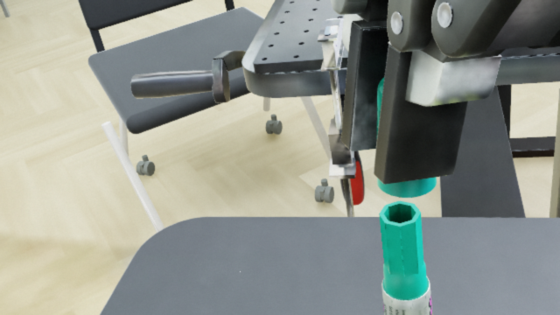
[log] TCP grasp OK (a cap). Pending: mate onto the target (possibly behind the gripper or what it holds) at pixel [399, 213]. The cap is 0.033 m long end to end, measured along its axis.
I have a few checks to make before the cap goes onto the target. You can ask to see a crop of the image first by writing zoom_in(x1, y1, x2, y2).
zoom_in(330, 130, 460, 260)
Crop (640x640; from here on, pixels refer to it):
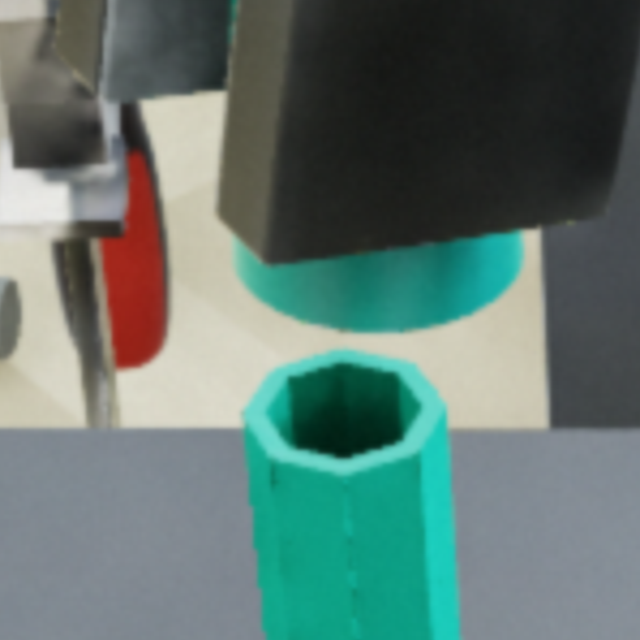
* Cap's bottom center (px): (373, 255)
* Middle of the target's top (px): (343, 410)
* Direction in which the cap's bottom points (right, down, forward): [0.11, 0.86, 0.49]
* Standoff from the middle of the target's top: 17.1 mm
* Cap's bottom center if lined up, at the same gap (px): (325, 191)
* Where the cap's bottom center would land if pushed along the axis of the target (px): (389, 477)

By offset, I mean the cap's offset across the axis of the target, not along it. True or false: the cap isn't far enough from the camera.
True

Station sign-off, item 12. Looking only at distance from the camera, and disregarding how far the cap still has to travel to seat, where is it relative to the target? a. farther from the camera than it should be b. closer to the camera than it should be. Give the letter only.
b

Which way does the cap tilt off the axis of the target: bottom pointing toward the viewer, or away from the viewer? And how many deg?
Toward, 3 deg

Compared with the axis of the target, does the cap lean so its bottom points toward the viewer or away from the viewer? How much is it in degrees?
Toward, 3 deg

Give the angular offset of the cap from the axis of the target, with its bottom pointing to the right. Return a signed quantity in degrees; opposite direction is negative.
-3
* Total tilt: 4 deg
